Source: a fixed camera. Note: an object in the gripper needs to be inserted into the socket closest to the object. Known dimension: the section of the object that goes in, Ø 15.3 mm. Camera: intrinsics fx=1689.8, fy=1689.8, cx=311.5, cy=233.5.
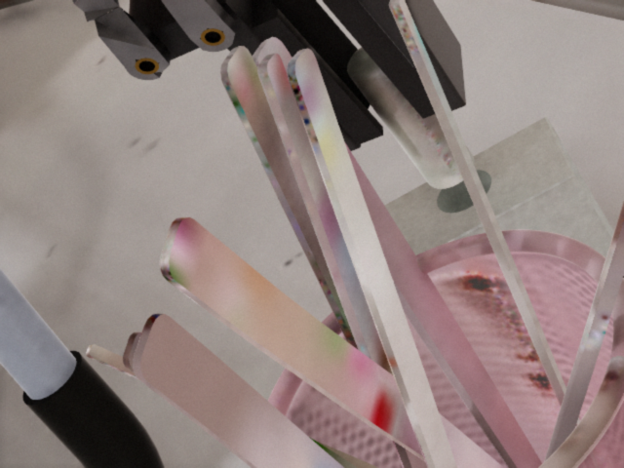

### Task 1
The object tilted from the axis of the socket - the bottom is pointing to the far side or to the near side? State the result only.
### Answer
far side

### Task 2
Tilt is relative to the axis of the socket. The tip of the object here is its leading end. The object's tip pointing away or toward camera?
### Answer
away

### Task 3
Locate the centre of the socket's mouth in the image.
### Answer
x=464, y=191

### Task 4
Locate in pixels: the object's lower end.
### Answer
x=452, y=172

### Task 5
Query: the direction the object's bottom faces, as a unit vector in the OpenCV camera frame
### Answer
[0.50, 0.64, 0.59]

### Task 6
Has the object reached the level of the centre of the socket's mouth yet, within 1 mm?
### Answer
no

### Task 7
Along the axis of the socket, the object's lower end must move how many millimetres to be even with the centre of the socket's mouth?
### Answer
7 mm

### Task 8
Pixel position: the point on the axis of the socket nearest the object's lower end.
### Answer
x=452, y=172

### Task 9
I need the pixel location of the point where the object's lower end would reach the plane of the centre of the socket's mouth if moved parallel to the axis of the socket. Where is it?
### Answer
x=464, y=191
